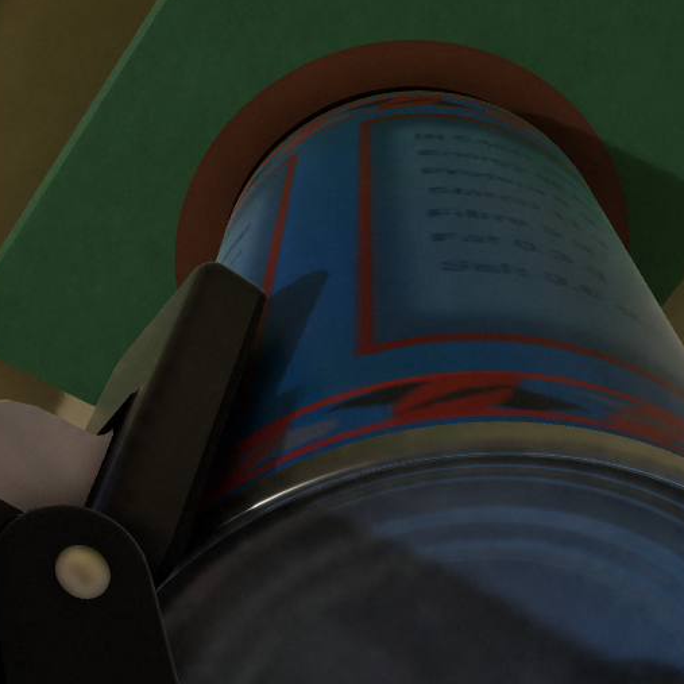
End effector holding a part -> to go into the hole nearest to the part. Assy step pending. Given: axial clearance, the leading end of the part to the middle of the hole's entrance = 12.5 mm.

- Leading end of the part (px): (416, 275)
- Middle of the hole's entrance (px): (408, 264)
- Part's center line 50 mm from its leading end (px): (433, 418)
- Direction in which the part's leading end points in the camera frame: [-0.08, -0.32, 0.94]
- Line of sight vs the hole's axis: 24 degrees
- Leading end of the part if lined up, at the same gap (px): (415, 290)
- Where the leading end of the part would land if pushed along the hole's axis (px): (410, 250)

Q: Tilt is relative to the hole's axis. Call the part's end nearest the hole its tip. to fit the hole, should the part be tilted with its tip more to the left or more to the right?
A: left

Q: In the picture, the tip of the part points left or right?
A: right

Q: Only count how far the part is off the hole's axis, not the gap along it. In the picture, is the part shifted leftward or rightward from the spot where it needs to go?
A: It's shifted rightward.

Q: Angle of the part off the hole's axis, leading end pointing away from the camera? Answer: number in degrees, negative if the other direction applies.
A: 0

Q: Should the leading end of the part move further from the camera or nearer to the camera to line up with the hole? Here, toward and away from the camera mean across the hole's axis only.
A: Further

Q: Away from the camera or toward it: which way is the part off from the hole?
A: toward
